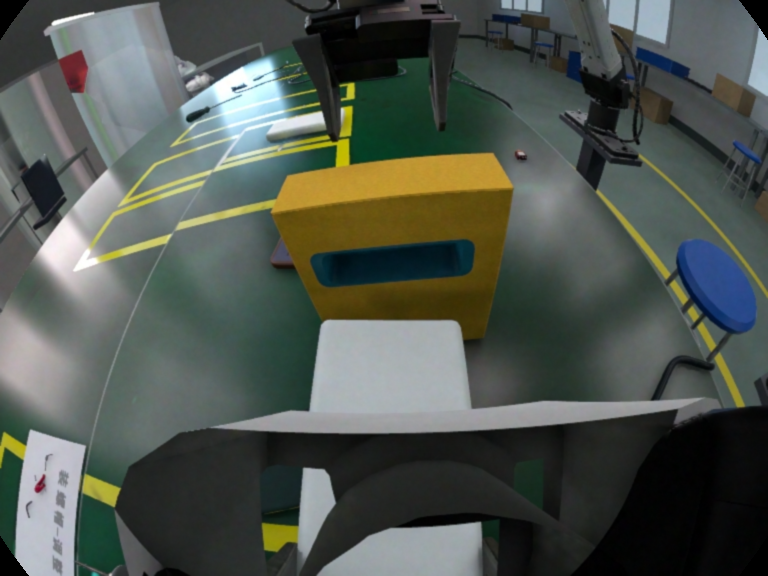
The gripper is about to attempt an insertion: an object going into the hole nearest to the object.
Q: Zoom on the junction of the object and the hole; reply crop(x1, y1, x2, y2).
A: crop(120, 106, 590, 576)
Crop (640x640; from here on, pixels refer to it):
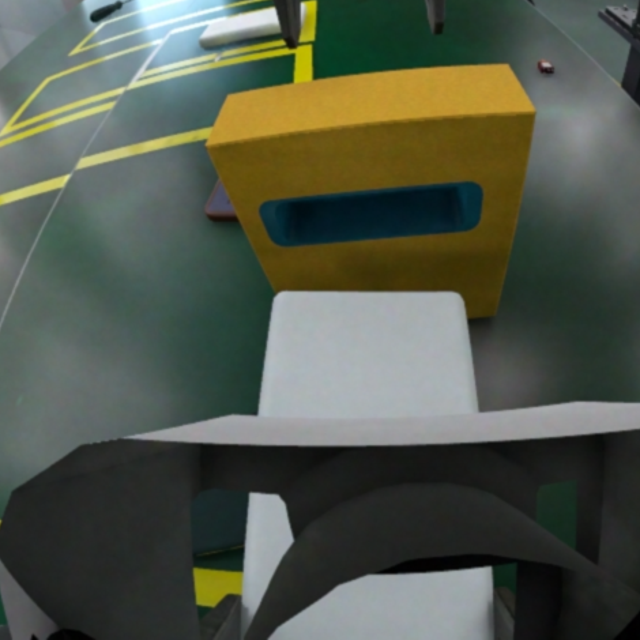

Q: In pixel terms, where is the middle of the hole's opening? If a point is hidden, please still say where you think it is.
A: [371, 216]

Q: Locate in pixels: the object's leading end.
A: [368, 300]

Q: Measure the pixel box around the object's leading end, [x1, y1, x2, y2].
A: [277, 287, 460, 311]

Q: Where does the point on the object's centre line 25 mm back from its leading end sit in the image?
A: [368, 361]

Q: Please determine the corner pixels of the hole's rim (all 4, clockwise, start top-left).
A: [270, 204], [468, 185], [464, 228], [286, 244]

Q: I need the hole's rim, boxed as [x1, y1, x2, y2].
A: [270, 185, 468, 244]

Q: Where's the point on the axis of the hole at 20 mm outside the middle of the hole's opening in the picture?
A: [372, 256]

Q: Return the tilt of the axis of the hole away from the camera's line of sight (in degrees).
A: 46

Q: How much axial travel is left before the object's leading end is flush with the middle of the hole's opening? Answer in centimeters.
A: 2.9 cm

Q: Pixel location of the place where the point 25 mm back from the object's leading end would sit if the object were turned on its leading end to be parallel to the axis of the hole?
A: [369, 361]

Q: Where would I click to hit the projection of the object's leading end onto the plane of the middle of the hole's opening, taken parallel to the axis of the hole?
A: [367, 241]

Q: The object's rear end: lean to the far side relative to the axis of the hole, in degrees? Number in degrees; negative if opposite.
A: -1

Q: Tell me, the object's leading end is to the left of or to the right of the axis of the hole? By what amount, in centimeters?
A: 0.2 cm left

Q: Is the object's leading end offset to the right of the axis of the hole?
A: No

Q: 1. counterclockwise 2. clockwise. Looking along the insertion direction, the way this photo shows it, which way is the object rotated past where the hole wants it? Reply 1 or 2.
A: 2

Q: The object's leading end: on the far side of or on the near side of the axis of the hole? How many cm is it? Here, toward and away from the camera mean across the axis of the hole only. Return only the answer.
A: 1.5 cm to the far side

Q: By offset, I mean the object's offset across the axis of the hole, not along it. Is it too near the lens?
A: No

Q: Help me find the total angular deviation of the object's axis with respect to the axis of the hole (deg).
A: 1
